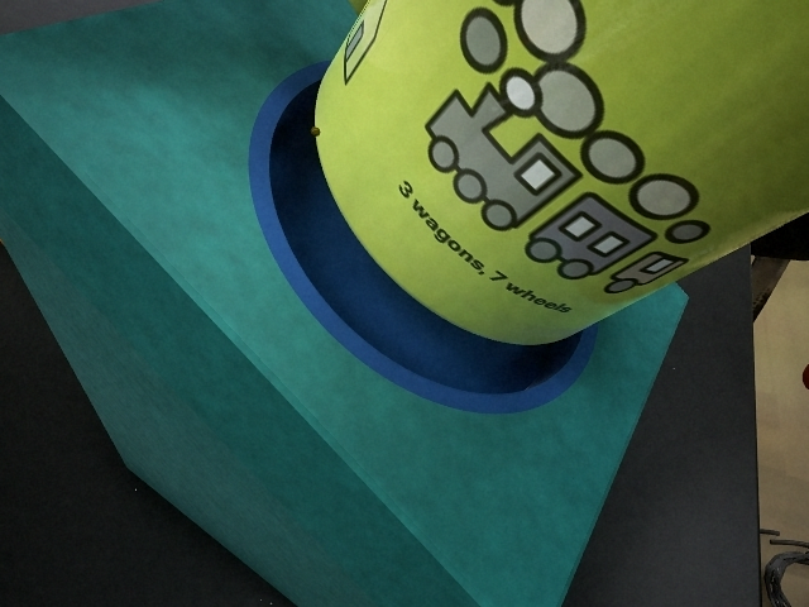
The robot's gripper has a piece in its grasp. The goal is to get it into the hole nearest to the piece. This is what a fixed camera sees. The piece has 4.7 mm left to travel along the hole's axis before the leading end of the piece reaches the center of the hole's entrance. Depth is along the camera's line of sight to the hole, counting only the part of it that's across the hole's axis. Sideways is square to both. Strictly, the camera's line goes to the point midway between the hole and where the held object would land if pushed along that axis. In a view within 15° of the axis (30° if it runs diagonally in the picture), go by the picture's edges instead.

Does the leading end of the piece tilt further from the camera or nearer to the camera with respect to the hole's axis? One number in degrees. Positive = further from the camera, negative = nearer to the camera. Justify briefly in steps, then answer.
If it were straight, the piece would be seen about 55° from end-on
It's seen about 54° from end-on
Its tail end leans 55 - 54 = 1° nearer to the camera, so its leading end points further from the camera
=> 1
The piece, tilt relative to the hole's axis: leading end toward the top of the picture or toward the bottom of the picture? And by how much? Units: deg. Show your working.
Leading end at (473, 184)
50 mm back along its center line: (643, 24)
If it were straight, that would be at (640, 17)
The difference has a component of 7.2 px toward the bottom of the picture
At about 5.62 px/mm, that's 7.2 / 5.62 = 1.3 mm
Its tail end leans asin(1.3 / 50) = 1° that way, so its leading end points toward the top of the picture
=> up, 1°
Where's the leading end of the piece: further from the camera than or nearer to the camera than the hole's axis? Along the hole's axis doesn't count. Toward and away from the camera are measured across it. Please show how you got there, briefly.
Leading end at (473, 184), hole at (448, 217)
Gap along the axis ≈ 4.7 mm
Pushed straight in, it lands at (462, 195)
Its miss has a component of 25.1 px further from the camera
Scale that way ≈ 2.58 px/mm
Offset = 25.1 / 2.58 = 9.7 mm
=> further
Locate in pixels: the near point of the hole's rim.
(343, 321)
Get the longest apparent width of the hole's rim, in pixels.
380 px
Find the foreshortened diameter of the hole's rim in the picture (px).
244 px
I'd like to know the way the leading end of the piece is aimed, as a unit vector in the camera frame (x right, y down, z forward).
[-0.52, 0.42, 0.74]
